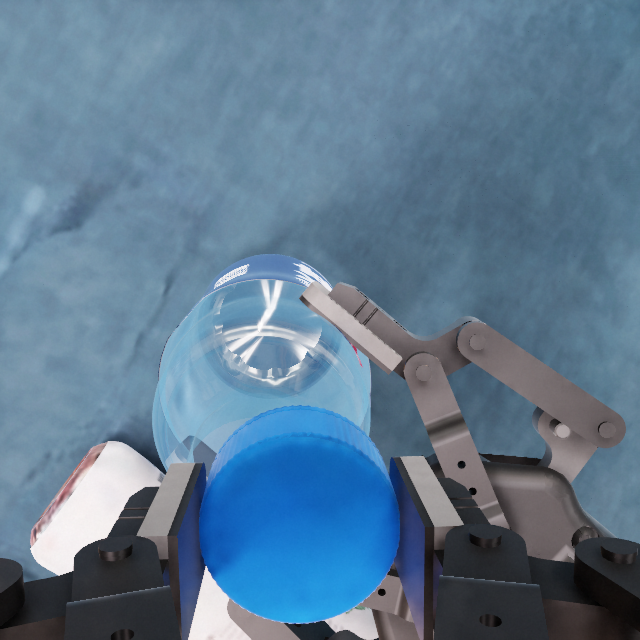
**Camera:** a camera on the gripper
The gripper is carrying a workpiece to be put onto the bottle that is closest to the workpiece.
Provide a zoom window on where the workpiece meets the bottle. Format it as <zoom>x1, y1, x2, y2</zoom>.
<zoom>110, 260, 490, 640</zoom>
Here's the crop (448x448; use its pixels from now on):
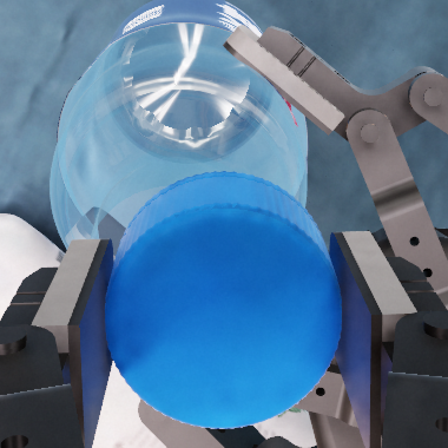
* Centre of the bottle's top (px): [172, 268]
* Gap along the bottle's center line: 4 mm

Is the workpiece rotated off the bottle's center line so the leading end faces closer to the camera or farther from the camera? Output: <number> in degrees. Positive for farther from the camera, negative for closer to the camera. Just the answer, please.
3

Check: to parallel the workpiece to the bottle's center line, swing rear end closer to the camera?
No
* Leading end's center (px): [222, 273]

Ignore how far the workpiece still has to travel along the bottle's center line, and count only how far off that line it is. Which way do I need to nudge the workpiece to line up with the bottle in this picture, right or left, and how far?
Left, 10 mm

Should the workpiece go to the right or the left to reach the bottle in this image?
The left
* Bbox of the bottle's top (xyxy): [85, 186, 258, 347]

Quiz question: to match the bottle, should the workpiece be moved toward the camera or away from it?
Away from it
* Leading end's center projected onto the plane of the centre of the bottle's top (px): [221, 264]
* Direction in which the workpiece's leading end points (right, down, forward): [-0.05, -0.16, 0.99]
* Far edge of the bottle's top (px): [172, 348]
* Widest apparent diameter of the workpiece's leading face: 214 px
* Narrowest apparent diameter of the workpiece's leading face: 202 px
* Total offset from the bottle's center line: 10 mm
